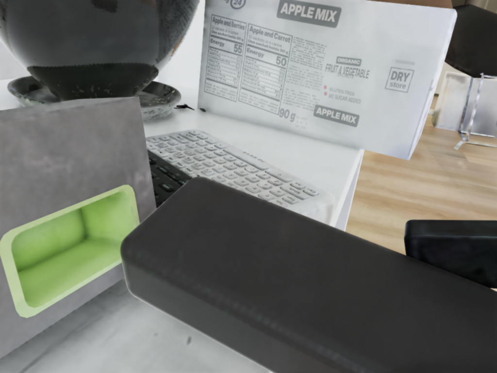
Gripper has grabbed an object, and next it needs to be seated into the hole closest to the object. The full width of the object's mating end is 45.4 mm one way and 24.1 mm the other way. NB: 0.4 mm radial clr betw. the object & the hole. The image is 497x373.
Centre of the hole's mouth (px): x=83, y=243
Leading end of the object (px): x=160, y=227
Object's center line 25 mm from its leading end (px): x=220, y=254
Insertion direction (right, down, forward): [-0.87, -0.08, 0.49]
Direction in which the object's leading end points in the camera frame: [-0.88, -0.34, 0.34]
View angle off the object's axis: 61 degrees
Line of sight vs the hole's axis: 41 degrees
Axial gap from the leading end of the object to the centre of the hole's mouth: 17 mm
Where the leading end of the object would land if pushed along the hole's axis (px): x=125, y=221
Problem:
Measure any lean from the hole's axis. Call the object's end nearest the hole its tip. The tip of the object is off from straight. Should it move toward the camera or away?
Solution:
away
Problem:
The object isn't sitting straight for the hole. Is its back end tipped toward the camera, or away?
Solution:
Away
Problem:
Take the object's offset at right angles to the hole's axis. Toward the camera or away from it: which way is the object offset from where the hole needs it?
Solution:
Away
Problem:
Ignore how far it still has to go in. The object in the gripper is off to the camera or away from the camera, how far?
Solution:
Away from the camera, 16 mm.
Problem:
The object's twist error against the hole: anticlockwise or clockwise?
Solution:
The twist error is anticlockwise.
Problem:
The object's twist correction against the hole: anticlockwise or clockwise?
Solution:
The twist correction is clockwise.
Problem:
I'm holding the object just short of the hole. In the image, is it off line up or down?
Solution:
up
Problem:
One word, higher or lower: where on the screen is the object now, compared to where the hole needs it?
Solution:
higher
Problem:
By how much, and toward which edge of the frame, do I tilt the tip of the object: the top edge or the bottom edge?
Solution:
13° toward the bottom edge
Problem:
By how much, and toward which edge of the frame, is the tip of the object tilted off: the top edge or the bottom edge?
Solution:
13° toward the top edge
